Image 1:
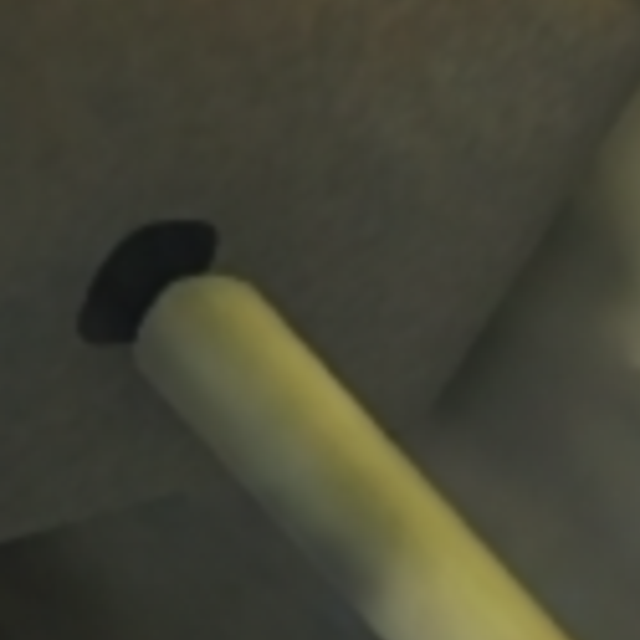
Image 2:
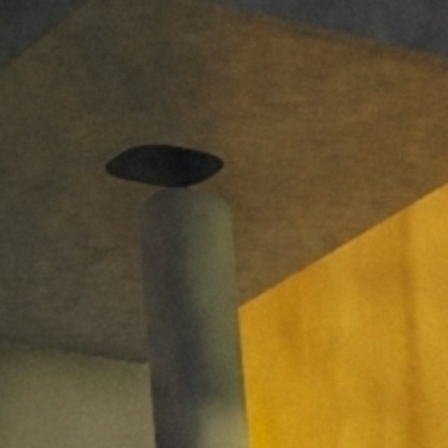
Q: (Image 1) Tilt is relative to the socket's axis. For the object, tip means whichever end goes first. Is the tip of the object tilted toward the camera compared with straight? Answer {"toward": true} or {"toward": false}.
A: {"toward": false}
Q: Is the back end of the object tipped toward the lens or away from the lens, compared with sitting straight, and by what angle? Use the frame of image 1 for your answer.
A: Toward the lens, 6°
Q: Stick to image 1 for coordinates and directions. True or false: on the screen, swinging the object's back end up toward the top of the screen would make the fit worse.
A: False
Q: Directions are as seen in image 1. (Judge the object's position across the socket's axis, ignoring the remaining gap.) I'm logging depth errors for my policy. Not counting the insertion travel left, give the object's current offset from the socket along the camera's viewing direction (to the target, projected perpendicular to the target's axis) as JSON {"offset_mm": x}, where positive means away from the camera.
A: {"offset_mm": -2}
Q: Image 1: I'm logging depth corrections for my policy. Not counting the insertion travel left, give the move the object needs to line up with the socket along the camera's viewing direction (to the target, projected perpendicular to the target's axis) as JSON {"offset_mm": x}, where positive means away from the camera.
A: {"offset_mm": 2}
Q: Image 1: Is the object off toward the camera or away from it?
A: toward
